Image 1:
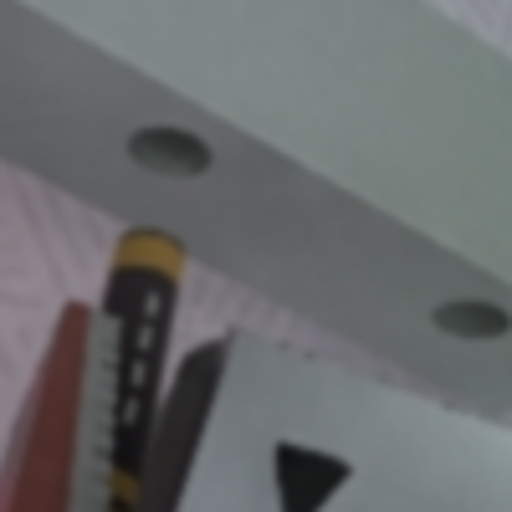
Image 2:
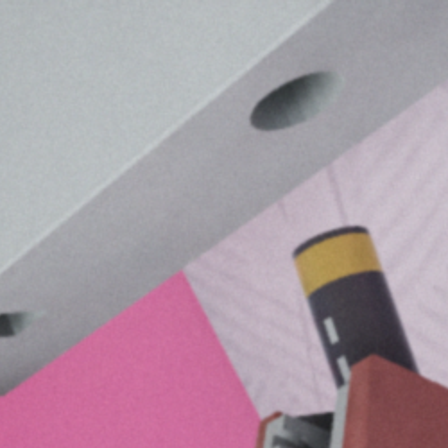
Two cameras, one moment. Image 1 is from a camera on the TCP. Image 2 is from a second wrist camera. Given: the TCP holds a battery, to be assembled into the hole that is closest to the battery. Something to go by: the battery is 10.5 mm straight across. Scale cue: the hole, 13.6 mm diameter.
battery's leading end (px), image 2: [329, 242]
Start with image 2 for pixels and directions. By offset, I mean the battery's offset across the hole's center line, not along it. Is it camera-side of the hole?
Yes.
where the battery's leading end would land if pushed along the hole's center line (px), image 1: [176, 135]
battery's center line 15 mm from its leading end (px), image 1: [130, 343]
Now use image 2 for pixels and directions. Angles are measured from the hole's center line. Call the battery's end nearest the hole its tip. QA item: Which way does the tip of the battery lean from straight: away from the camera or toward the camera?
The tip leans 3.8° away from the camera.
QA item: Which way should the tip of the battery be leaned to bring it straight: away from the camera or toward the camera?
The tip should be leaned 3.8° toward the camera.
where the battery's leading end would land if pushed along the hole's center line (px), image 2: [266, 106]
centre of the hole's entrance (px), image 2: [297, 102]
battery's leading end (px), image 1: [151, 249]
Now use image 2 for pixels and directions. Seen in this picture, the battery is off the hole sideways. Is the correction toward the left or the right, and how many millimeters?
Toward the right, 3.9 mm
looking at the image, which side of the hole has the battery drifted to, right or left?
left
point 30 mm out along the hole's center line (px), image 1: [130, 331]
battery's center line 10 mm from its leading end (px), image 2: [355, 315]
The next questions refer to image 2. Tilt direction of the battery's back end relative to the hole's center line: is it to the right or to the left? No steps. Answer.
left
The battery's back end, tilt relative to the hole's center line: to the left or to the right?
left
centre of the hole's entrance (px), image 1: [169, 152]
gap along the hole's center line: 19.7 mm
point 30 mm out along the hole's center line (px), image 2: [394, 306]
